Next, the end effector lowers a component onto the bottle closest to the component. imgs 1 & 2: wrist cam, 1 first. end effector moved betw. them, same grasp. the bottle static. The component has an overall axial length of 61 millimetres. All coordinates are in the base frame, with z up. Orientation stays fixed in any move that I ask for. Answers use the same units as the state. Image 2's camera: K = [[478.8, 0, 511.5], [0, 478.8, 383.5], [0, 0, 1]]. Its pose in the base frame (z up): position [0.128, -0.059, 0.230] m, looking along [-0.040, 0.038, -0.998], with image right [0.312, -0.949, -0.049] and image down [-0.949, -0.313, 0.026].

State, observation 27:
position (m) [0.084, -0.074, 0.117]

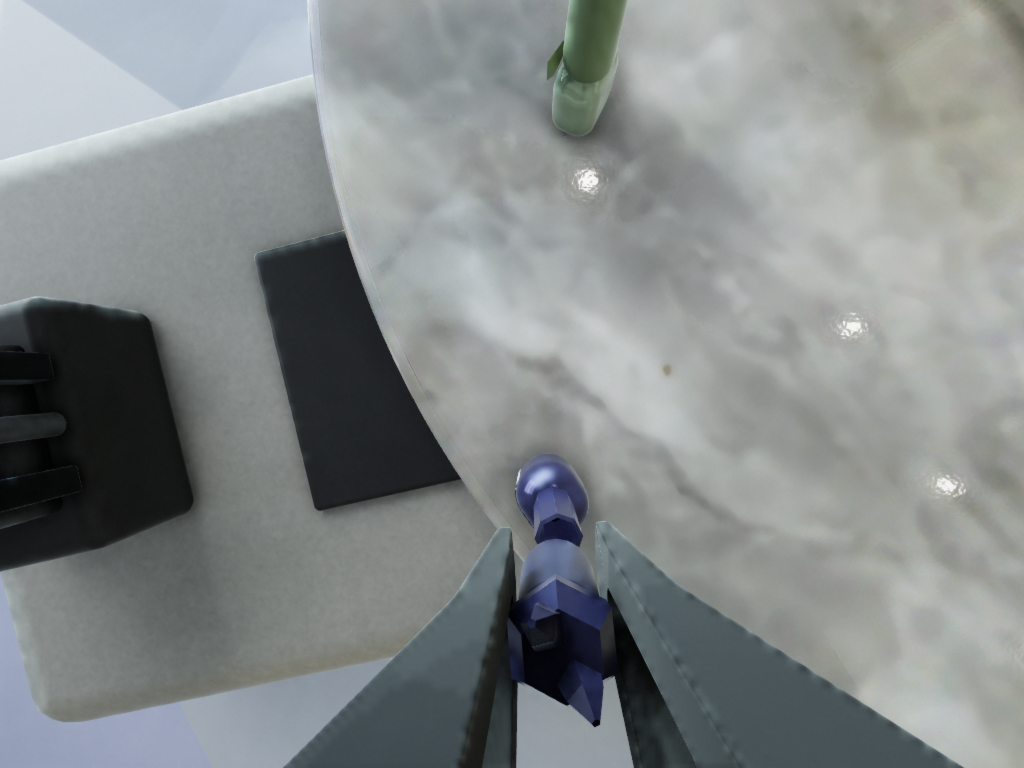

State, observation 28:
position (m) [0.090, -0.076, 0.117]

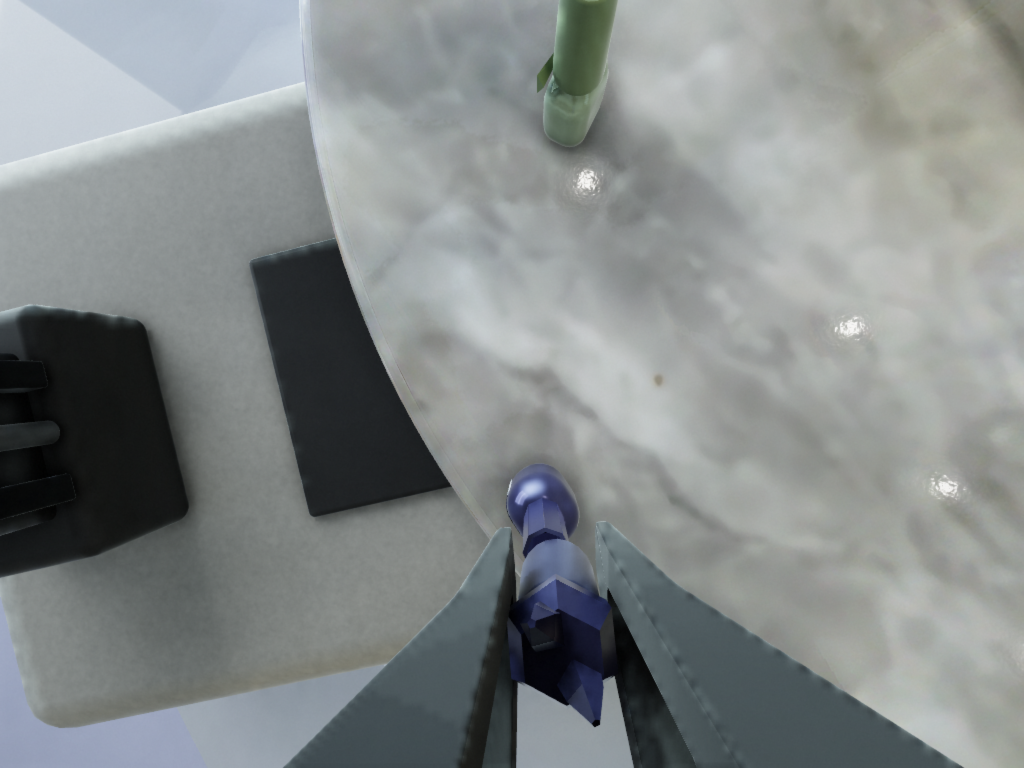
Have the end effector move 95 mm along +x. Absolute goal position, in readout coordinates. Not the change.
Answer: [0.185, -0.076, 0.117]
